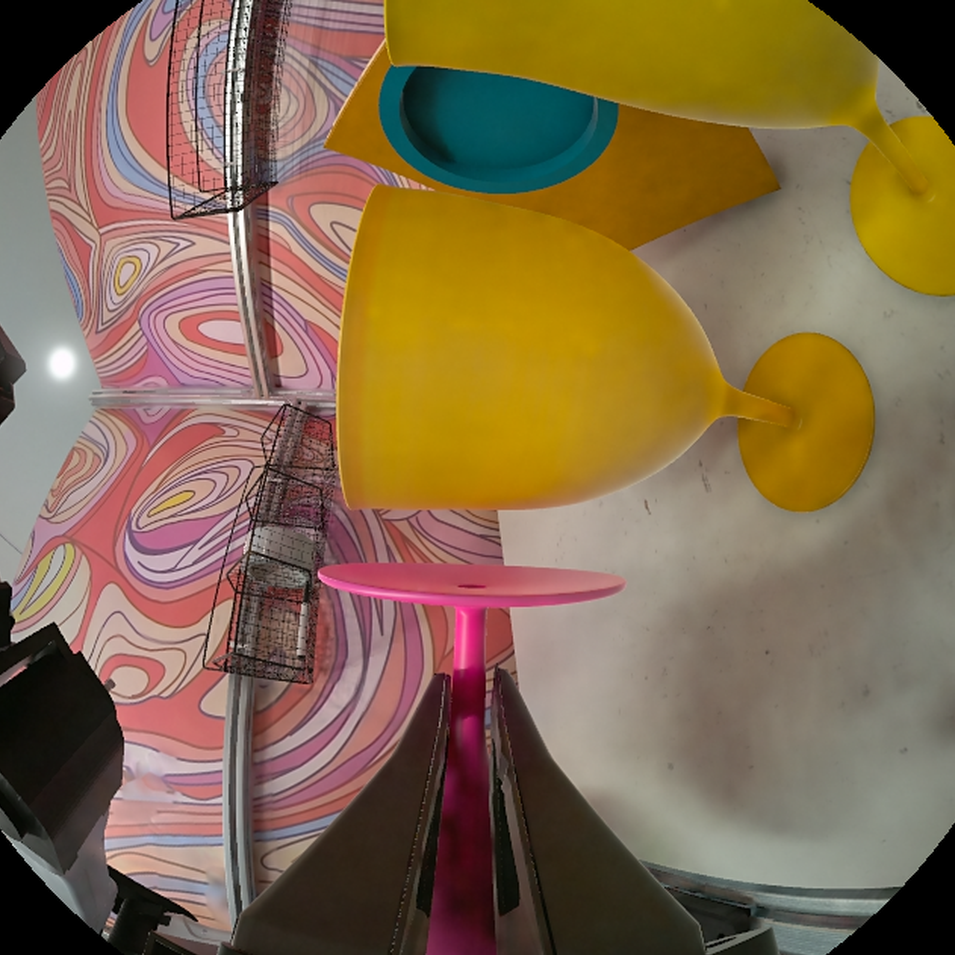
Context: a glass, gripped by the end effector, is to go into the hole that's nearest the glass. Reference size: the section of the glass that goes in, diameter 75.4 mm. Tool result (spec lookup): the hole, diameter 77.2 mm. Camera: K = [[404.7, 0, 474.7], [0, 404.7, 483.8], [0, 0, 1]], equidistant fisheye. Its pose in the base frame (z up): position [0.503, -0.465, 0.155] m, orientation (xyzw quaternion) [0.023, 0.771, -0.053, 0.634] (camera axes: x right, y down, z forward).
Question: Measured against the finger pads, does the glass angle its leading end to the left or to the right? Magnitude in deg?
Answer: 1° left
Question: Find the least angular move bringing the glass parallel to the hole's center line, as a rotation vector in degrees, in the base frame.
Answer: [0, 0, -1]
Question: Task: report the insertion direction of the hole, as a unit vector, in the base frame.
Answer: [0.00, -1.00, 0.00]
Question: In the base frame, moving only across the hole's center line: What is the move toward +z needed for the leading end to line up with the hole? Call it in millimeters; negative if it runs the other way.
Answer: -3
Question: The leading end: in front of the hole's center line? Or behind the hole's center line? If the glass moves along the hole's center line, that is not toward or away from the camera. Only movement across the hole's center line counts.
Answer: behind
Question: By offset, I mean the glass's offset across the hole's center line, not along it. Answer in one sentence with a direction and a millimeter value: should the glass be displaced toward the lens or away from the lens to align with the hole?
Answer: It should be displaced 7 mm toward the lens.
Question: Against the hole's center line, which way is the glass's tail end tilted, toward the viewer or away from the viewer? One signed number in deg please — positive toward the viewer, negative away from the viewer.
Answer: 1
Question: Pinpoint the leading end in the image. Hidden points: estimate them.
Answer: [472, 573]
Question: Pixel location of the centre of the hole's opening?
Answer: [498, 116]
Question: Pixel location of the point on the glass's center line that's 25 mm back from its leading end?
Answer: [469, 668]
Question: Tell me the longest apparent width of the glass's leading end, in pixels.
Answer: 310
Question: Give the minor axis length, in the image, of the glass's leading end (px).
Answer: 32
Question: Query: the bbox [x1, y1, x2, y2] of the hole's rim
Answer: [399, 35, 597, 181]
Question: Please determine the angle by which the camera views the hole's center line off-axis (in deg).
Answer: 31
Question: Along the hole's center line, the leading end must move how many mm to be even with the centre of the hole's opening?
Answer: 165 mm
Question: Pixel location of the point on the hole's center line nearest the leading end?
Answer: [490, 577]
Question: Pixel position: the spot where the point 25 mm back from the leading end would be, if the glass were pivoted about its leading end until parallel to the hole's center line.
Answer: [469, 668]
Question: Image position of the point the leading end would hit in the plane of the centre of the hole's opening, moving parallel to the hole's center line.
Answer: [487, 128]
